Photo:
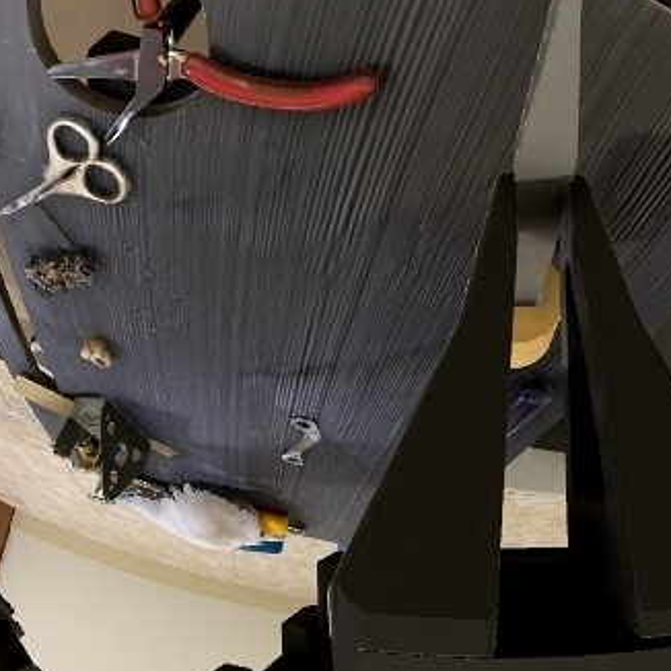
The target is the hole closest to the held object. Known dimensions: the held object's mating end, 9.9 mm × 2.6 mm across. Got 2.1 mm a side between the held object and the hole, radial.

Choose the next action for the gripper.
Swing the held object's back end 4° closer to the camera, pivoting on its leading end. Move the held object 2.8 mm left. Then push it straight in.
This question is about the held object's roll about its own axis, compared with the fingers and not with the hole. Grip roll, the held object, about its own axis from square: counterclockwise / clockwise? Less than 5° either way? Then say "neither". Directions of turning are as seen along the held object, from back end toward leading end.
neither
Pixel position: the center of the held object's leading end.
(525, 295)
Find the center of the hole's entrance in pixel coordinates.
(515, 295)
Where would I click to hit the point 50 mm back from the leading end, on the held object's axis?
(537, 209)
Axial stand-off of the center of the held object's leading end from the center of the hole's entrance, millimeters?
0.5 mm
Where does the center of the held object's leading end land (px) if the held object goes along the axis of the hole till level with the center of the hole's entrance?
(525, 295)
